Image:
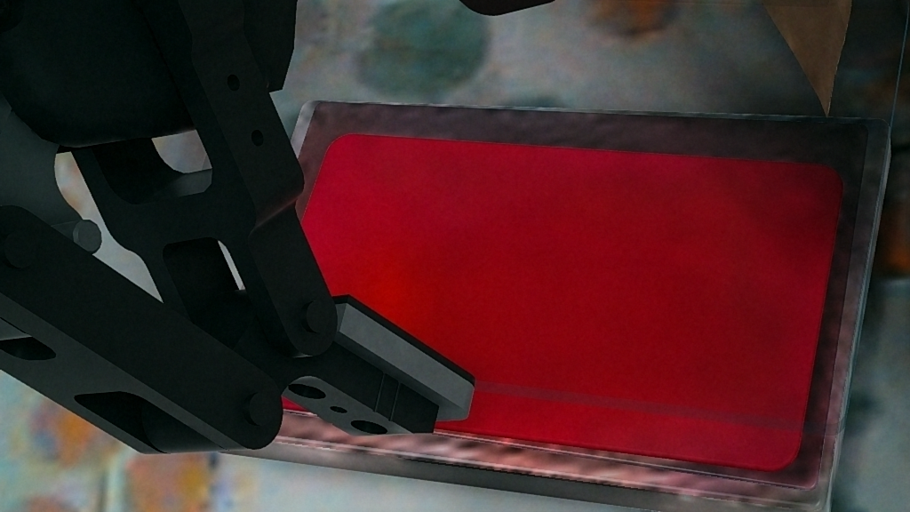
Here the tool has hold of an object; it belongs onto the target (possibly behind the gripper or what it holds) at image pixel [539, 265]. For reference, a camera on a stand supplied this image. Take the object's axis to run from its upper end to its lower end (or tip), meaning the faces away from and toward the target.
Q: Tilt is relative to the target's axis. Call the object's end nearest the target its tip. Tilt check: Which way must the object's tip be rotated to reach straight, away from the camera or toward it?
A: The tip must be rotated 4.8° toward the camera.
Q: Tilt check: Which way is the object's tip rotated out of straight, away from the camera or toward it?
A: The tip is rotated 4.8° away from the camera.
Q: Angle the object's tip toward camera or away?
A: toward
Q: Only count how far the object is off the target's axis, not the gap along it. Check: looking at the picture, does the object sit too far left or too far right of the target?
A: Too far right
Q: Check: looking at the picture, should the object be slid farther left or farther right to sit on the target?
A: Farther left
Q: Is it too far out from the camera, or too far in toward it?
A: Too far out from the camera, 0.8 mm.
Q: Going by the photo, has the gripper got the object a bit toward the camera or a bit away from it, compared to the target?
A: A bit away from the camera, 0.8 mm.
